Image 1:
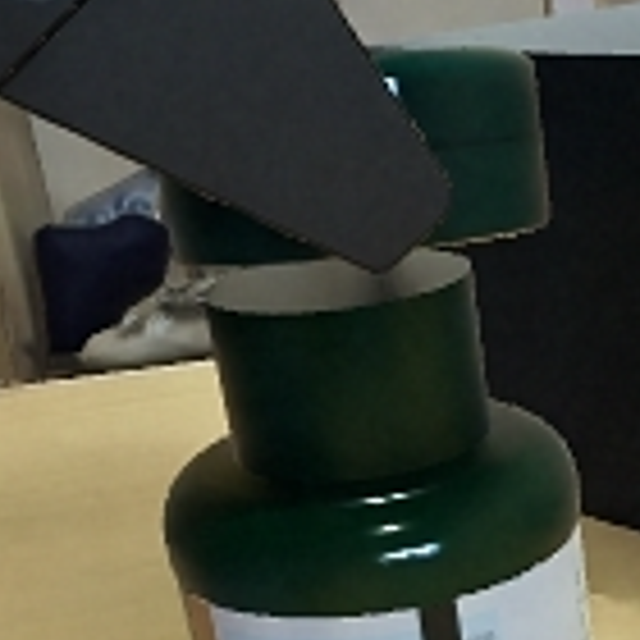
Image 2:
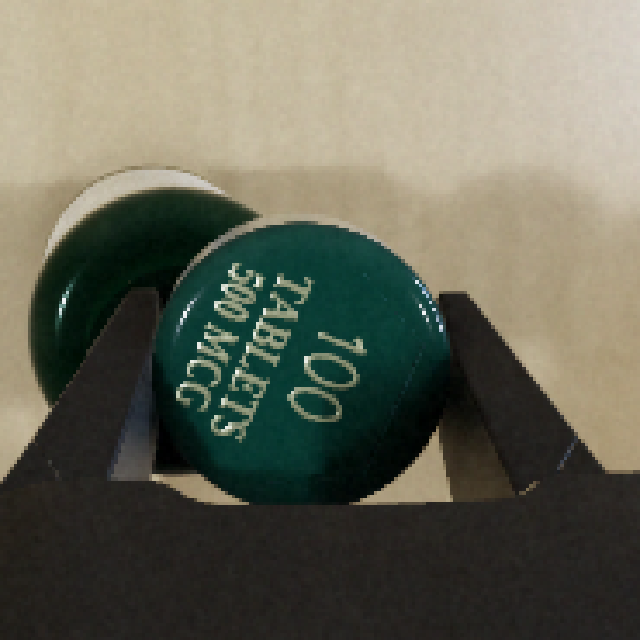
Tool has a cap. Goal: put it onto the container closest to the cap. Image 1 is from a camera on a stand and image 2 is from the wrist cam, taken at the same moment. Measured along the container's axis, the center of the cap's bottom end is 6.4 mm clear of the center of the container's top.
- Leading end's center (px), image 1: [367, 244]
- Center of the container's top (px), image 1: [338, 278]
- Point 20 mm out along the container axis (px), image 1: [309, 98]
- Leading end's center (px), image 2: [297, 347]
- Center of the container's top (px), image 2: [188, 367]
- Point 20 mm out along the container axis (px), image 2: [201, 398]
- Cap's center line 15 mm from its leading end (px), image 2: [301, 369]
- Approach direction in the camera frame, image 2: [-0.20, 0.08, 0.98]
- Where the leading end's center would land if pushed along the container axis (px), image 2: [290, 338]
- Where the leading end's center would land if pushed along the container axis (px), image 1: [376, 304]
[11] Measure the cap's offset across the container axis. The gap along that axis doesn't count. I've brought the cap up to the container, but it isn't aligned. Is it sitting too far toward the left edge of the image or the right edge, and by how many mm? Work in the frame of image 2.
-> The right edge, 15.3 mm
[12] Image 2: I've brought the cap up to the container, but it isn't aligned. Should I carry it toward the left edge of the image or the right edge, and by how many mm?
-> The left edge, 15.3 mm
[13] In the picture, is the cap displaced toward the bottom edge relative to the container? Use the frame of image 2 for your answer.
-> No
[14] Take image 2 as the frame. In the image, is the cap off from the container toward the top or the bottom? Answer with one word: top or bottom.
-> top
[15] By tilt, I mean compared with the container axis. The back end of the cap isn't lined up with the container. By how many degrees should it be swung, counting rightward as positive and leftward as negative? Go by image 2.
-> +8°
